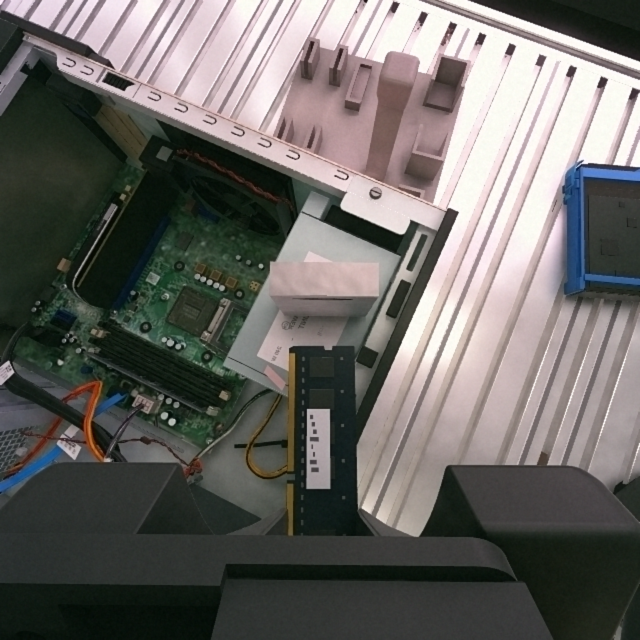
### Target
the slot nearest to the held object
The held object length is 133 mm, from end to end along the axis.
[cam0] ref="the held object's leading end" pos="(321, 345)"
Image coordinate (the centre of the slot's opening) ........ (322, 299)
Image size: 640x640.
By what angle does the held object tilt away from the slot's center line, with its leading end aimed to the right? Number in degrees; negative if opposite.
-1
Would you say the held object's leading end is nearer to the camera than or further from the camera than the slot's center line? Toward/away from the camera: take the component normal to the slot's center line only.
Nearer
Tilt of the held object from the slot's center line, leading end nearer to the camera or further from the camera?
Further
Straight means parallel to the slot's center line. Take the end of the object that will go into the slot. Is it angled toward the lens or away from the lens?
Away from the lens
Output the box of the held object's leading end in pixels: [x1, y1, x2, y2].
[289, 345, 354, 346]
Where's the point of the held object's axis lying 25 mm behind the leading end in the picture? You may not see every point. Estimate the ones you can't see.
(321, 401)
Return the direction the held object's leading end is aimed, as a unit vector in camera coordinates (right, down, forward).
[0.00, -0.98, 0.20]
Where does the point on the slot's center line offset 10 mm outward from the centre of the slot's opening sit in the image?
(322, 318)
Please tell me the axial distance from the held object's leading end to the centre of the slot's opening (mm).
25.3
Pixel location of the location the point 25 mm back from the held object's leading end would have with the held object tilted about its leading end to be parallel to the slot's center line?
(320, 401)
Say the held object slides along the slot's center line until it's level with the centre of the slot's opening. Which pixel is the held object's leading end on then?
(322, 292)
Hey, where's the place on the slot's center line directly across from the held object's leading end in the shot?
(321, 348)
